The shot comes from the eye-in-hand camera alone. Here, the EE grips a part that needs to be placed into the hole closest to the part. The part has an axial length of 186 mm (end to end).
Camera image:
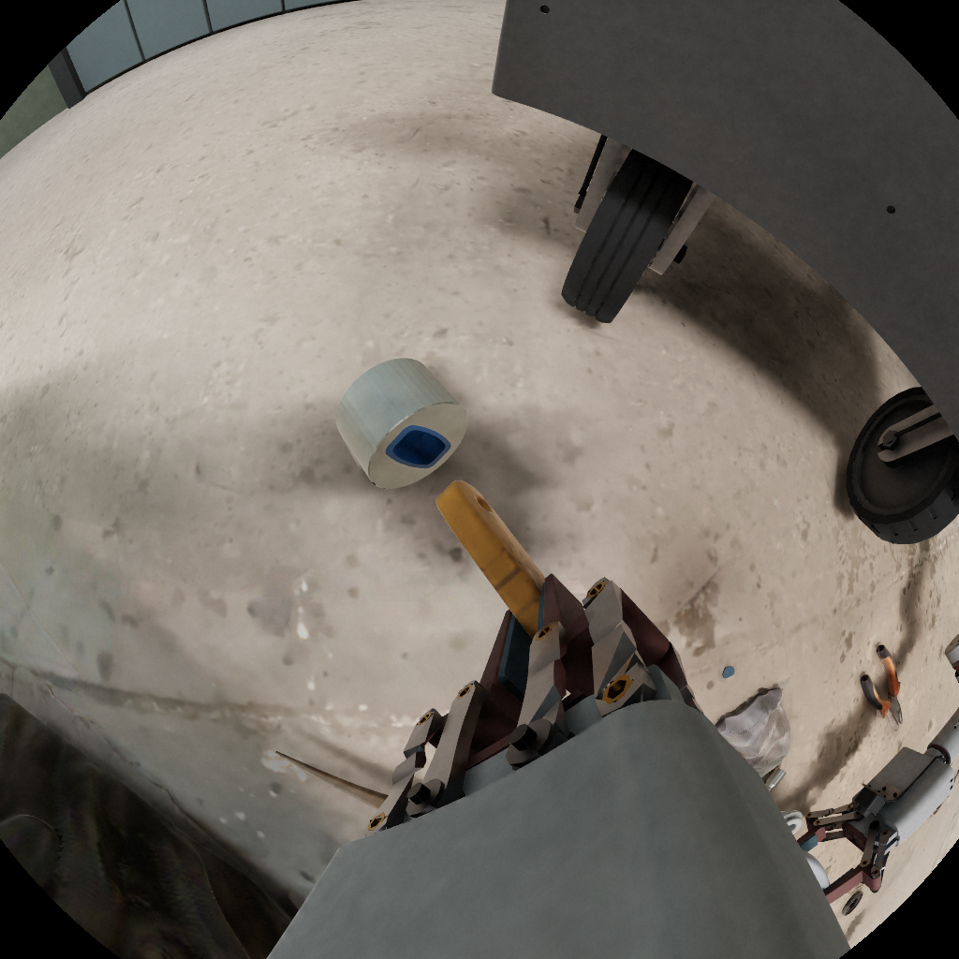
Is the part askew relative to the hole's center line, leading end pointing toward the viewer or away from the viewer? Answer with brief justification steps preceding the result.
If it were straight, the part would be seen about 68° from end-on
It's seen about 57° from end-on
Its back end leans 68 - 57 = 11° toward the viewer, so its leading end points away from the viewer
=> Away
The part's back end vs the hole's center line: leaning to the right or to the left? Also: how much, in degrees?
Left, 2°
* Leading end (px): (454, 491)
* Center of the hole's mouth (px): (420, 448)
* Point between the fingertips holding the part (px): (543, 611)
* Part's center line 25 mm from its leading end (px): (480, 527)
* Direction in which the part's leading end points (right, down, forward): [-0.52, -0.67, 0.53]
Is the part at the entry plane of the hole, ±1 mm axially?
No
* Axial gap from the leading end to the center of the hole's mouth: 32.1 mm
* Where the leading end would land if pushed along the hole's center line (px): (420, 448)
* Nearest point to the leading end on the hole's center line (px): (454, 492)
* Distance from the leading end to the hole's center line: 0.2 mm
